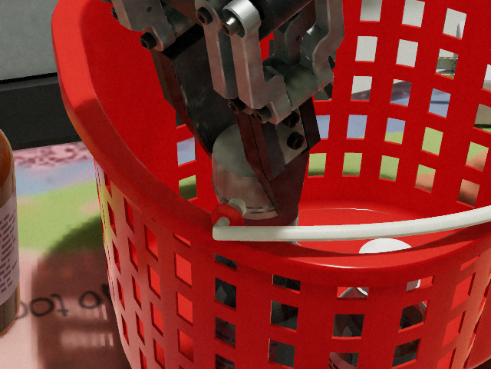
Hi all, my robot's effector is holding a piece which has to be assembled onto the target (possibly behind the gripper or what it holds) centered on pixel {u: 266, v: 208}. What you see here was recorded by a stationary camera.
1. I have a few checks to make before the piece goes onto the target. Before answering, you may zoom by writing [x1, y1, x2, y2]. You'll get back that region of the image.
[210, 120, 360, 270]
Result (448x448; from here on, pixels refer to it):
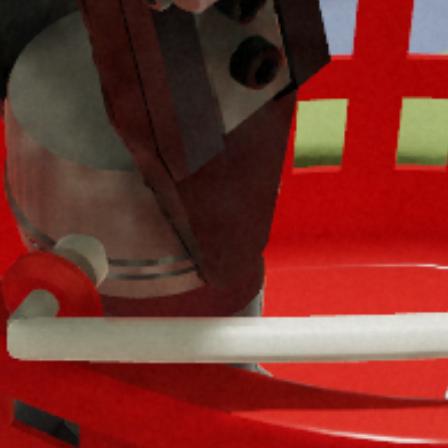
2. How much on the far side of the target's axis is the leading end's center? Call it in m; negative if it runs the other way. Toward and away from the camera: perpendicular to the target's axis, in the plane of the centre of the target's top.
0.0009
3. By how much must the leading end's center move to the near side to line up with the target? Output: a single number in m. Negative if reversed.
0.0009
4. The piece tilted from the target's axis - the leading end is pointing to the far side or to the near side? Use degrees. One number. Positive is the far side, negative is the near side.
6
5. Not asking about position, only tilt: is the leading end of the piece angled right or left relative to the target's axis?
Right
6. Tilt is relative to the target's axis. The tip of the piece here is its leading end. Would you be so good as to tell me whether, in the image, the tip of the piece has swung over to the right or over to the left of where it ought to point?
It has swung 6° over to the right.
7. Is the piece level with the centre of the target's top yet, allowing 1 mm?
No
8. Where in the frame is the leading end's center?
(145, 208)
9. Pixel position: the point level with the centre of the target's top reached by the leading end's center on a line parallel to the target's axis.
(142, 258)
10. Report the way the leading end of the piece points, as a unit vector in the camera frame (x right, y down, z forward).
[0.06, 0.72, 0.69]
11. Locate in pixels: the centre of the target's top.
(167, 265)
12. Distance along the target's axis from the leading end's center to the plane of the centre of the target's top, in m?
0.0070 m
